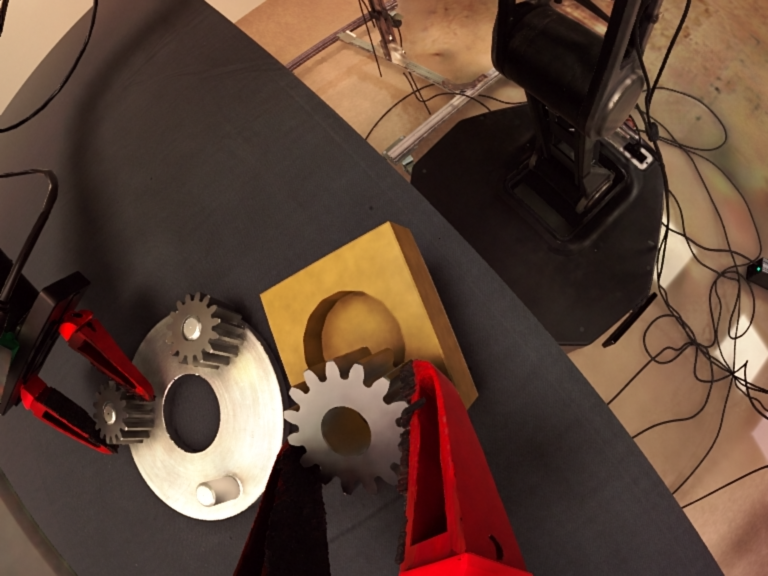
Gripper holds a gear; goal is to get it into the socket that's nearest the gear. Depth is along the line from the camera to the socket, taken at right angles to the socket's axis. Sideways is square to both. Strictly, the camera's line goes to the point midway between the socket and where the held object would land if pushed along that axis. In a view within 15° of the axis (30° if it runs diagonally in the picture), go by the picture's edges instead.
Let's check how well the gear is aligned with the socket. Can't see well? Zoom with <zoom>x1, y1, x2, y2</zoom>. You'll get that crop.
<zoom>280, 230, 610, 560</zoom>
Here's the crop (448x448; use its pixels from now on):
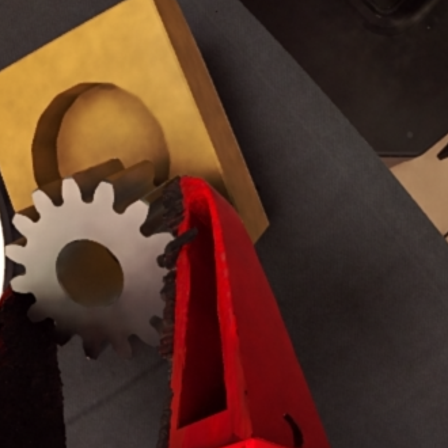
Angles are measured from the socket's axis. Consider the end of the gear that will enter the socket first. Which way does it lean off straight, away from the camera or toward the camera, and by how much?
Away from the camera, 4°
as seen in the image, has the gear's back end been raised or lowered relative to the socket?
it's been lowered.
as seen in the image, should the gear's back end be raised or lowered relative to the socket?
it should be raised.
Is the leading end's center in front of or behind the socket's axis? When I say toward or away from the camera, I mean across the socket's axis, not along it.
In front
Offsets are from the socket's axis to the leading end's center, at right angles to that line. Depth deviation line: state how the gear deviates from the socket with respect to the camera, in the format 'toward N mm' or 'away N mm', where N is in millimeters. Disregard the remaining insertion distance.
toward 6.3 mm
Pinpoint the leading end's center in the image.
[131, 240]
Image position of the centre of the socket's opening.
[95, 161]
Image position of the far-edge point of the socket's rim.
[37, 188]
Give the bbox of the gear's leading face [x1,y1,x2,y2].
[57, 157, 214, 315]
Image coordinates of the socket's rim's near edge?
[162, 129]
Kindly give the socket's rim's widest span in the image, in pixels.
158 px
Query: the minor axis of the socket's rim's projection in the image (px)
136 px
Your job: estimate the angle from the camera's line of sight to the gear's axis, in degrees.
28°
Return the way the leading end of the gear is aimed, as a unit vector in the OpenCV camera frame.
[0.34, -0.01, 0.94]
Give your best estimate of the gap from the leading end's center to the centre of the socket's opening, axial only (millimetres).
9.6 mm
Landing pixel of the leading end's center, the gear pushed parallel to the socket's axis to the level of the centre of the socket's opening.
[147, 230]
